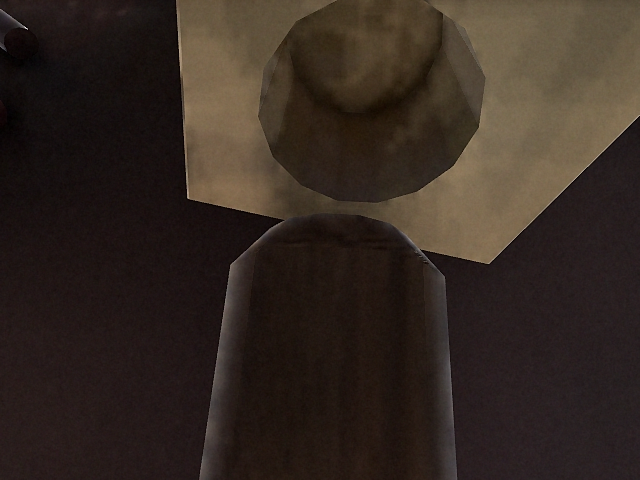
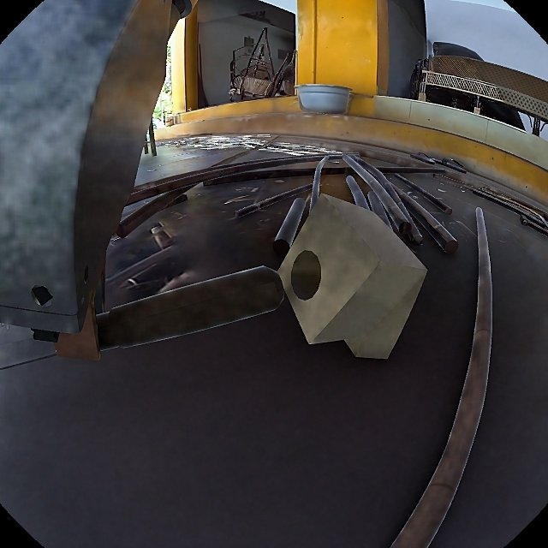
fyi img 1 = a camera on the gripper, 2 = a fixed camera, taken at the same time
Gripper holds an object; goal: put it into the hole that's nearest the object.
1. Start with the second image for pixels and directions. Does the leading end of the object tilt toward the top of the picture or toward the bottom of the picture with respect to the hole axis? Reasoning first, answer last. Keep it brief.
Leading end at x=277, y=285
50 mm back along its center line: x=200, y=306
If it were straight, that would be at x=200, y=281
The difference has a component of 26.6 px toward the bottom of the picture
At about 1.73 px/mm, that's 26.6 / 1.73 = 15.4 mm
Its rear end leans asin(15.4 / 50) = 18° that way, so its leading end points toward the top of the picture
Final answer: up

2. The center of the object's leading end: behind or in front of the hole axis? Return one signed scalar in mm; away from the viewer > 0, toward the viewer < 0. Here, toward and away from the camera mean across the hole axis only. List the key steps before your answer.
The second image: leading end at x=277, y=285, hole at x=304, y=275
The first image: leading end at x=336, y=242, hole at x=367, y=121
Let g be the gap along the axis, d the offset away from the second image's camera, and s the offset downward in the second image
s ≈ 7.7 mm
In the second image it looks 16.7 mm out along the axis: 0.8 g + 0.6 d - 0.02 s = 16.7
In the first image it looks -5.2 mm across the axis (right is positive): -0.93 d + 0.37 s = -5.2
Solving: g = 14.6 mm, d = 8.7 mm
Final answer: 8.7

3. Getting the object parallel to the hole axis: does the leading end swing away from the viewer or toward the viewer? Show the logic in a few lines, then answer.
If it were straight, the object would be seen about 60° from end-on
It's seen about 72° from end-on
Its rear end leans 72 - 60 = 12° away from the viewer, so its leading end points toward the viewer
Final answer: away
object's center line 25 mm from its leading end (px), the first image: x=328, y=438
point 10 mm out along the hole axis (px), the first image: x=369, y=161
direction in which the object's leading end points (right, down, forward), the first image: [0.06, -0.93, 0.36]
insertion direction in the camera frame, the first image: [0.06, -0.74, 0.66]
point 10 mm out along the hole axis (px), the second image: x=291, y=274
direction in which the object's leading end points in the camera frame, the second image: [0.92, -0.24, 0.31]
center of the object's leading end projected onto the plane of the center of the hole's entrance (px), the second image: x=296, y=286
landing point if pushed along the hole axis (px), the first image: x=339, y=179

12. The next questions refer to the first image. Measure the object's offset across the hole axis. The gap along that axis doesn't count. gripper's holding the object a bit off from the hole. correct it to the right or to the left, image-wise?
to the right

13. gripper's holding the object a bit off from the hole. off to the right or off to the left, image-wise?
to the left
